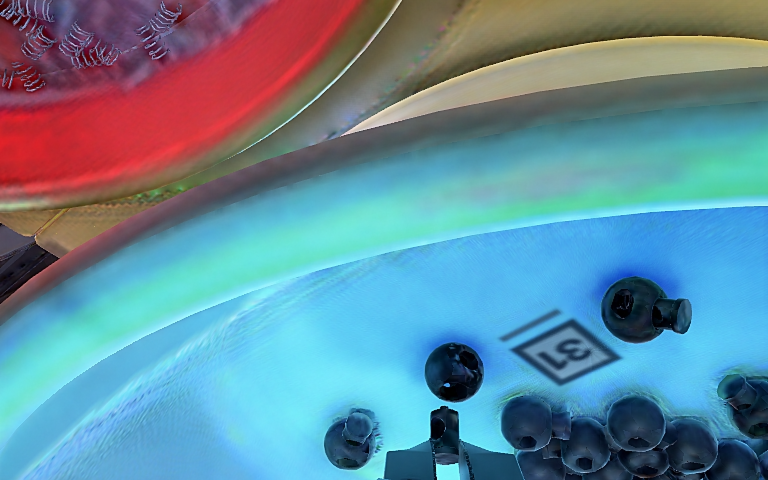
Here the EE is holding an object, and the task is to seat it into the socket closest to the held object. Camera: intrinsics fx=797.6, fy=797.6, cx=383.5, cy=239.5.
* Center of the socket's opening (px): (453, 391)
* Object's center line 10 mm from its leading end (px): (444, 440)
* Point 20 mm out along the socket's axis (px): (453, 451)
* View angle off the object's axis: 66°
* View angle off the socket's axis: 56°
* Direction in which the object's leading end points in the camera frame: [0.03, -0.81, 0.58]
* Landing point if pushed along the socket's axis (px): (444, 385)

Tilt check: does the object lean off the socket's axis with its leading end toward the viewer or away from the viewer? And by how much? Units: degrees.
9° toward

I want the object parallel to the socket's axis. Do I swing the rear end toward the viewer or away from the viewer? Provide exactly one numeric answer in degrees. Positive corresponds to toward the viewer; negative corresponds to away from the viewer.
9

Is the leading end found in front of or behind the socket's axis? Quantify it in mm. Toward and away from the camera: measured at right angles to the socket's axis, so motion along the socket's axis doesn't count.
3 mm in front

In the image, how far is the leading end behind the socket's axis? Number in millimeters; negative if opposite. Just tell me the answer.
-3

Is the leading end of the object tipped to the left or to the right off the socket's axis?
Left

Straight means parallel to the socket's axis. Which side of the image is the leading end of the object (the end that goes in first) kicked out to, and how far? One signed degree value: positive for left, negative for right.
2°

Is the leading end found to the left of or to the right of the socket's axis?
Left

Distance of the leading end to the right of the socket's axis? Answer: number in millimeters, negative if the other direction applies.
-3
